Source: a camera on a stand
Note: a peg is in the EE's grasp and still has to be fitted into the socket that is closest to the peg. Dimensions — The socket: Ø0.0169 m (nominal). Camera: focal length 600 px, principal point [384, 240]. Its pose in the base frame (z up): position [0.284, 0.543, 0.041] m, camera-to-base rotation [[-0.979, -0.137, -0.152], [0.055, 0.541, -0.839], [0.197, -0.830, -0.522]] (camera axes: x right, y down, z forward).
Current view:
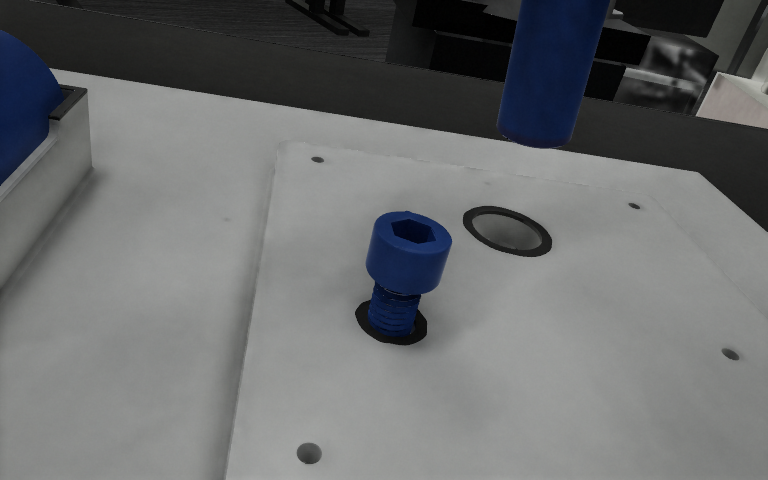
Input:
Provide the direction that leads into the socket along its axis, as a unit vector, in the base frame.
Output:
[0.00, 0.00, -1.00]
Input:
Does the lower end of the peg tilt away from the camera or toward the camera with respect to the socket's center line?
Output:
away
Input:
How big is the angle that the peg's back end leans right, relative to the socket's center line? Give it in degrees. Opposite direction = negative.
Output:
-5
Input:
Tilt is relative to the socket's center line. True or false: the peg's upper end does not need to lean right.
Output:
false
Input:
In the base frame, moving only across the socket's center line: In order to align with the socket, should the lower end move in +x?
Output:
no
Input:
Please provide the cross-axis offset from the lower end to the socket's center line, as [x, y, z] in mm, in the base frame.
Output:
[-1.8, 0.4, 0.0]
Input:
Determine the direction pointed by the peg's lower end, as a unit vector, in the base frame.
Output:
[-0.12, -0.06, -0.99]
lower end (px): [533, 132]
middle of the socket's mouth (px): [506, 229]
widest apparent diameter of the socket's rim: 73 px
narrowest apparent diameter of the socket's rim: 33 px
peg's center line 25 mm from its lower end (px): [561, 14]
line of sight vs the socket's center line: 63 degrees
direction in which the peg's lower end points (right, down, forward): [-0.08, 0.80, 0.59]
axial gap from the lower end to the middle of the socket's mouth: 0.0247 m
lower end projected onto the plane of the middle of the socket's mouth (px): [499, 227]
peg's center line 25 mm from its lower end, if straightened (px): [574, 14]
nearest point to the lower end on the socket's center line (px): [541, 134]
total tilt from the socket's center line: 8 degrees
